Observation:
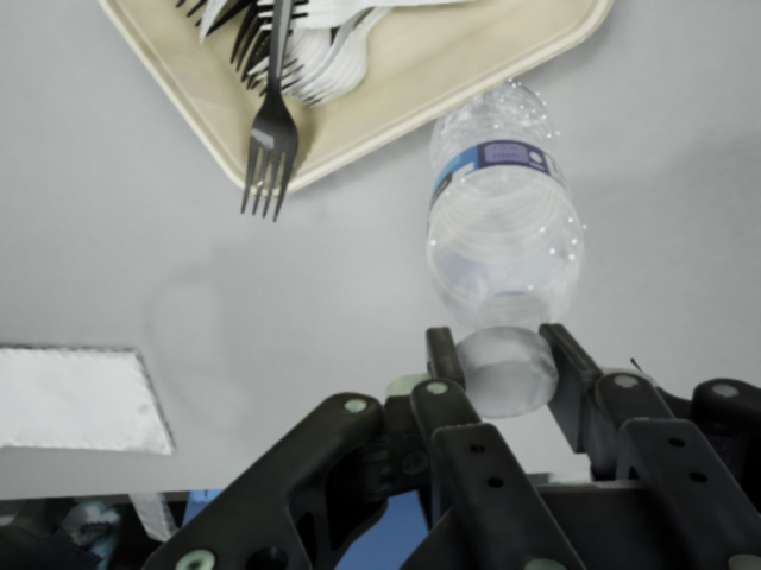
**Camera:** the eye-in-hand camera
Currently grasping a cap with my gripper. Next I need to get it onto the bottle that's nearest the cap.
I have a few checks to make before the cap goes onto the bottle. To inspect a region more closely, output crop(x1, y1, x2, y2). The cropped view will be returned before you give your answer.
crop(410, 220, 600, 410)
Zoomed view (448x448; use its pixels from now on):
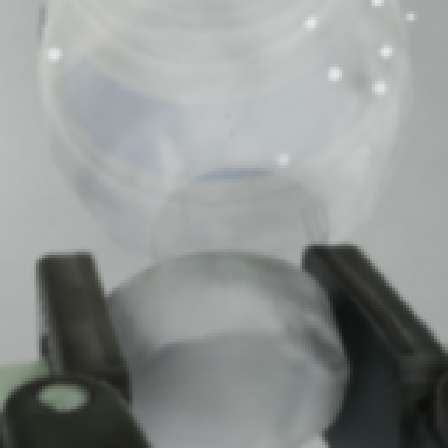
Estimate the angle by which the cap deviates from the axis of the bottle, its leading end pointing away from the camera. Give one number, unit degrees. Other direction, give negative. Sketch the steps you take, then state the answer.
Leading end at [206, 324]
10 mm back along its center line: [221, 392]
If it were straight, that would be at [211, 382]
The difference has a component of 12.7 px away from the camera
At about 6.21 px/mm, that's 12.7 / 6.21 = 2.0 mm
Its rear end leans asin(2.0 / 10) = 12° that way, so its leading end points toward the camera
Answer: -12
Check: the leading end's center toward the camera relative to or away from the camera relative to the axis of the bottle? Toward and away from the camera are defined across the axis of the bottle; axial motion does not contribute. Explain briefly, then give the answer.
Leading end at [206, 324], bottle at [244, 279]
Gap along the axis ≈ 16.9 mm
Pushed straight on, it lands at [200, 240]
Its miss has a component of 42.5 px toward the camera
Scale that way ≈ 5.78 px/mm
Offset = 42.5 / 5.78 = 7.4 mm
Answer: Toward
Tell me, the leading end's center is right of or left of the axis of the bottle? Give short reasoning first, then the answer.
Leading end at [206, 324], bottle at [244, 279]
Gap along the axis ≈ 16.9 mm
Pushed straight on, it lands at [200, 240]
Its miss has a component of 39.7 px left
Scale that way ≈ 7.58 px/mm
Offset = 39.7 / 7.58 = 5.2 mm
Answer: Left
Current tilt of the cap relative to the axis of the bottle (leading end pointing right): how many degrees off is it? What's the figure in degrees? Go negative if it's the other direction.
-6
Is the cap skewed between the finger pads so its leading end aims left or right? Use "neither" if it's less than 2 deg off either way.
neither
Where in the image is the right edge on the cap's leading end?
[329, 306]
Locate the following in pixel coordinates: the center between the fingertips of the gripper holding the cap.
[194, 317]
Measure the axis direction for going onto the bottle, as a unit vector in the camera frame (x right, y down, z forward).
[0.12, -0.56, 0.82]
